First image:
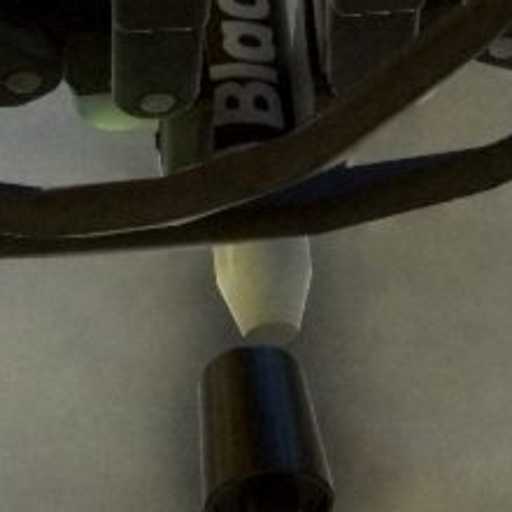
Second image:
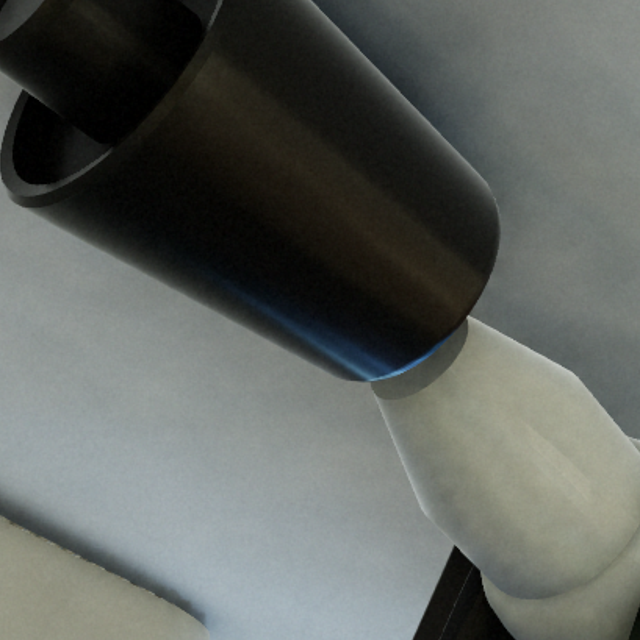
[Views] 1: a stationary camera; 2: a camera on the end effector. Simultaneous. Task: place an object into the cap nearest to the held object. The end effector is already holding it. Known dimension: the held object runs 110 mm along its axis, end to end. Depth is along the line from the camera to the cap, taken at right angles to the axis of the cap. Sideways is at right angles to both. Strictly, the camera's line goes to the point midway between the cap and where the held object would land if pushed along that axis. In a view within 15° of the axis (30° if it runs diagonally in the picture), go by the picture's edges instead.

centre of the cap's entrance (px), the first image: (250, 377)
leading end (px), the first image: (271, 334)
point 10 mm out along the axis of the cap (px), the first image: (243, 325)
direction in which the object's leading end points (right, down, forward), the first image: [0.12, 0.90, -0.42]
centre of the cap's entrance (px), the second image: (406, 275)
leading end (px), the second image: (418, 352)
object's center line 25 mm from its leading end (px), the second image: (608, 563)
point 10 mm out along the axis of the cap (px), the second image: (503, 348)
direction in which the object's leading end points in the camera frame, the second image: [-0.54, -0.68, -0.49]
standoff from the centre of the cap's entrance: 0.0061 m
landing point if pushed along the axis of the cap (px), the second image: (356, 308)
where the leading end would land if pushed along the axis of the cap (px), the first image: (276, 367)
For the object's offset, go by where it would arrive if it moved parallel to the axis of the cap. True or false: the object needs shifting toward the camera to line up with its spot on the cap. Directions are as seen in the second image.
True
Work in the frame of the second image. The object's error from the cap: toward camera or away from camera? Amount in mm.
Away from camera, 2.3 mm.
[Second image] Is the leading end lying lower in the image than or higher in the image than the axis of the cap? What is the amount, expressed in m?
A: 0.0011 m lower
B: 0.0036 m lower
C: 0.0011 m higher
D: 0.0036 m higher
B
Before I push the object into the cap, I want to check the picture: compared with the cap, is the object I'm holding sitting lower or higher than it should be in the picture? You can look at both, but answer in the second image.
lower
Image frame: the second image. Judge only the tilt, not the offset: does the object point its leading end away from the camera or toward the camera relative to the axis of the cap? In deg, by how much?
away, 6°
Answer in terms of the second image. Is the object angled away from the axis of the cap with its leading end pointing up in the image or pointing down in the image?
up
